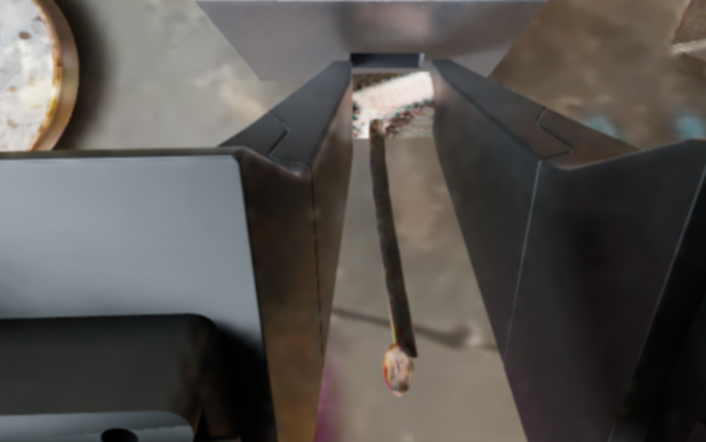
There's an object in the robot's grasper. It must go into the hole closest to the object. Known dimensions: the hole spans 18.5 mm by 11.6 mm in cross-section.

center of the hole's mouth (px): (385, 61)
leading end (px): (391, 88)
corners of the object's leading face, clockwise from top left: (351, 72), (431, 71), (429, 102), (354, 103)
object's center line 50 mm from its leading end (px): (397, 330)
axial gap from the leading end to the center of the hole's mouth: 8.7 mm
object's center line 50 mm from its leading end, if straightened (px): (393, 335)
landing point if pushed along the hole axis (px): (391, 52)
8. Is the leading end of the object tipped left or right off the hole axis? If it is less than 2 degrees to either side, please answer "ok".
ok
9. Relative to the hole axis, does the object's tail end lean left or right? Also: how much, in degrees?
right, 1 degree
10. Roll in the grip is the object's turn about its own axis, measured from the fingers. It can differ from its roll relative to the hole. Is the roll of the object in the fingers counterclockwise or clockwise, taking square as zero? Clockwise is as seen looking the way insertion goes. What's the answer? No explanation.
counterclockwise
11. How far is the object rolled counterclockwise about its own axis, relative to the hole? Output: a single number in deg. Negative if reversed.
+2
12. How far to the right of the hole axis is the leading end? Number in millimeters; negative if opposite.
+1.5
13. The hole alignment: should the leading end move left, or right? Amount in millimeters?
left, 1.5 mm
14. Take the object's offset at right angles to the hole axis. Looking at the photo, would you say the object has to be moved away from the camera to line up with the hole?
Yes
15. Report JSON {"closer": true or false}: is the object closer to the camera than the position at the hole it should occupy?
{"closer": true}
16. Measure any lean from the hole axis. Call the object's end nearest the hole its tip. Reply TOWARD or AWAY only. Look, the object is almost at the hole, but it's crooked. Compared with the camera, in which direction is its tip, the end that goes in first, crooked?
AWAY
